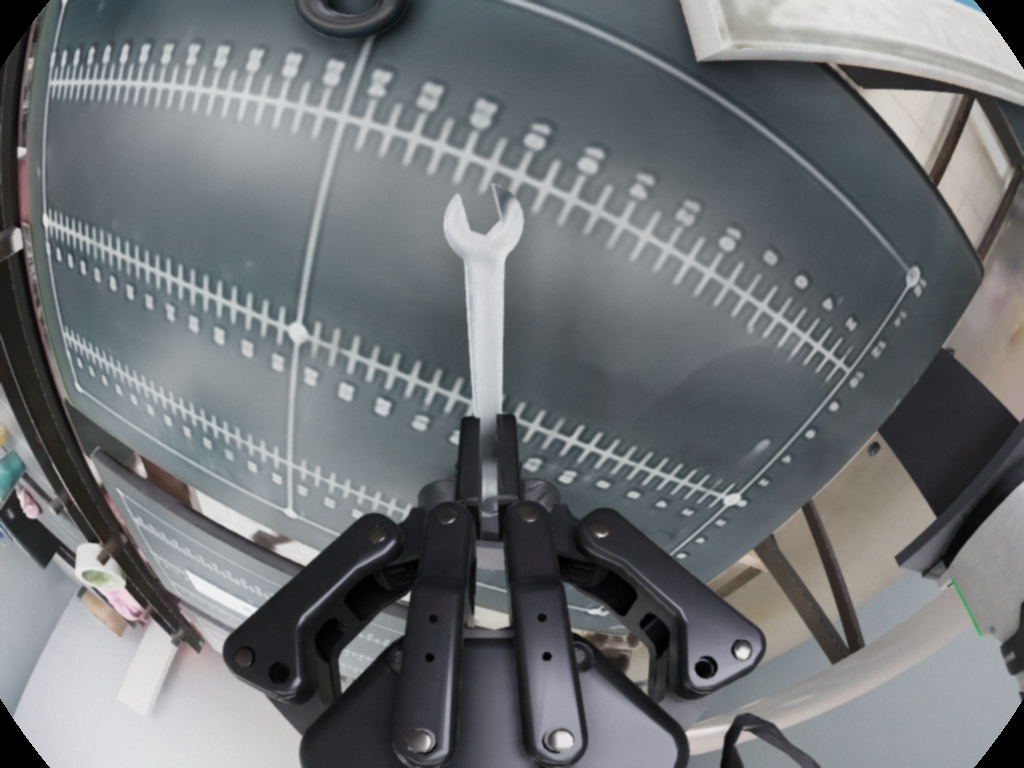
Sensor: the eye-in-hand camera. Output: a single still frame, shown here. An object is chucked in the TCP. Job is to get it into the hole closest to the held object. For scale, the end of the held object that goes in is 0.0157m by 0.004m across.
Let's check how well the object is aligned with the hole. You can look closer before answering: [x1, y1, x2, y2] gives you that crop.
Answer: [380, 420, 550, 590]
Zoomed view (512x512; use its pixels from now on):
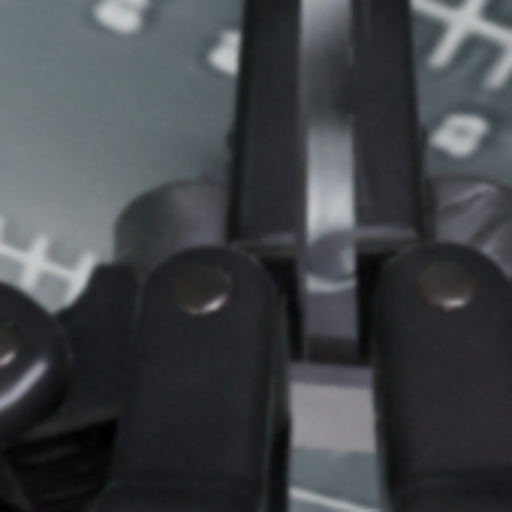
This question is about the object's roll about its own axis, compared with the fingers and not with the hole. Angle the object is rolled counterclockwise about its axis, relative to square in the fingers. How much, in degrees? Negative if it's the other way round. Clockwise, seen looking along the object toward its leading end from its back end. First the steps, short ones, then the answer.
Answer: Across its leading end, its midline runs from (303, 285) to (364, 273)
Square in the fingers, that would run from (302, 279) to (365, 278)
So it's rolled about 14° counterclockwise
Final answer: 14
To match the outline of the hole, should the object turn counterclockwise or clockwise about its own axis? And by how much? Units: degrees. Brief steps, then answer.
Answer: Across its leading end, its midline runs from (303, 285) to (364, 273)
Matched to the hole, that would run from (302, 276) to (365, 282)
So it's rolled about 21° counterclockwise
Final answer: clockwise, 21 degrees
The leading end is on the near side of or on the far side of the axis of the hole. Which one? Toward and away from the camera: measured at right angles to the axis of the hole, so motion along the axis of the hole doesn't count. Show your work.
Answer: Leading end at (333, 279), hole at (347, 352)
Gap along the axis ≈ 21.9 mm
Pushed straight in, it lands at (339, 364)
Its miss has a component of 12.0 px to the near side
Scale that way ≈ 5.14 px/mm
Offset = 12.0 / 5.14 = 2.3 mm
Final answer: near side
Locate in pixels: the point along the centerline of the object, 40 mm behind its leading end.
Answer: (326, 78)
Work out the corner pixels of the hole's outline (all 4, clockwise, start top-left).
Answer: (295, 333), (403, 342), (400, 370), (290, 361)
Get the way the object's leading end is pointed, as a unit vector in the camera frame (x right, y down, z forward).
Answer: [-0.01, 0.82, 0.57]
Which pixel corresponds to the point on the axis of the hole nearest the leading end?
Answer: (343, 266)
